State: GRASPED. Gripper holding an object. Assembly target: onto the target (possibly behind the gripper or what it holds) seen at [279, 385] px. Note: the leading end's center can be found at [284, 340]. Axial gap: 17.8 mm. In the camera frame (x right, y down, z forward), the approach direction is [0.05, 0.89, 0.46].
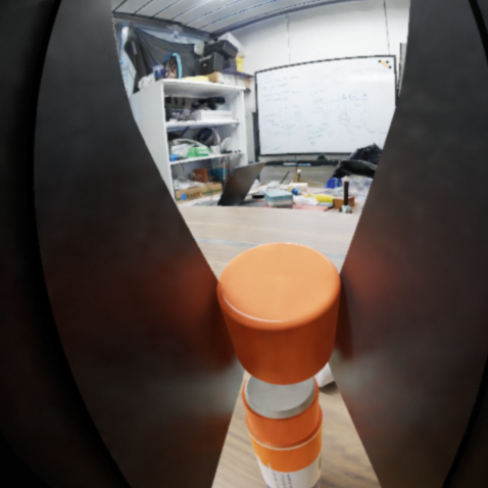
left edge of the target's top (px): [243, 388]
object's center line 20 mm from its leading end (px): [279, 289]
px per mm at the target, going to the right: 3.2
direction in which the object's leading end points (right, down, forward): [0.03, 0.72, 0.69]
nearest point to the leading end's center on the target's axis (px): [274, 342]
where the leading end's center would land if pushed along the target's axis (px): [288, 383]

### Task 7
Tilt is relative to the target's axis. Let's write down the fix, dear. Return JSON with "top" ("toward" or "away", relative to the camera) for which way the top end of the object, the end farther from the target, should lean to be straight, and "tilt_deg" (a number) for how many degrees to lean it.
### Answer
{"top": "away", "tilt_deg": 16}

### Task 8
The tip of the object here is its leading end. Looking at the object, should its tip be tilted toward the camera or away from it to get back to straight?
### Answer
toward

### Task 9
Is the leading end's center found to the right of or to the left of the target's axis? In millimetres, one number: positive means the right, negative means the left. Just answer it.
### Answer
3

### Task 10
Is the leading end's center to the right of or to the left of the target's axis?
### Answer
right
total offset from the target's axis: 3 mm
